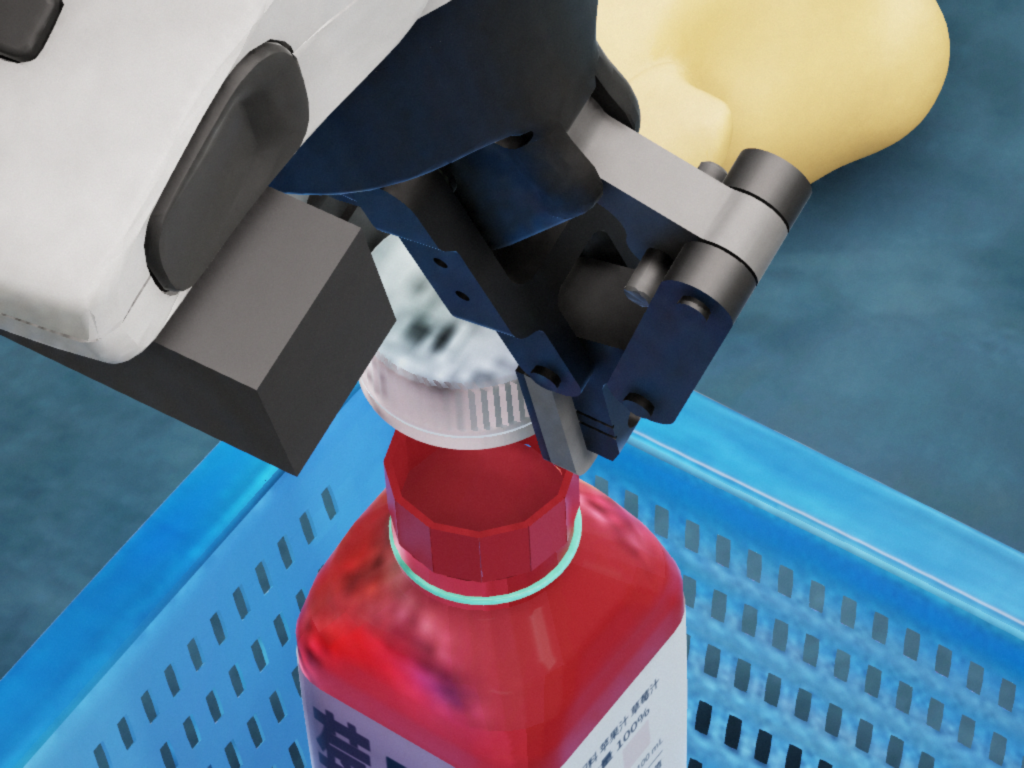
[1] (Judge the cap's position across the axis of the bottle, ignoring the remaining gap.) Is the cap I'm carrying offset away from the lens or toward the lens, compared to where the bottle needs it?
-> It's offset toward the lens.
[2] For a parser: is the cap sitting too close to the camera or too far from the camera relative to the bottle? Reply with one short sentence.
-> It is too close to the camera.
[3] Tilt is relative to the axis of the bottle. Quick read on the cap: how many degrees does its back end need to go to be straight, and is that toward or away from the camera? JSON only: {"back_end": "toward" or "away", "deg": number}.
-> {"back_end": "away", "deg": 2}
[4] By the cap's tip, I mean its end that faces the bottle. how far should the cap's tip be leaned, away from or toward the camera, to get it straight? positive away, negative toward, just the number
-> -2°
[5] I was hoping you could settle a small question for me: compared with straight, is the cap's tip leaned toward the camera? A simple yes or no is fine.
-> No
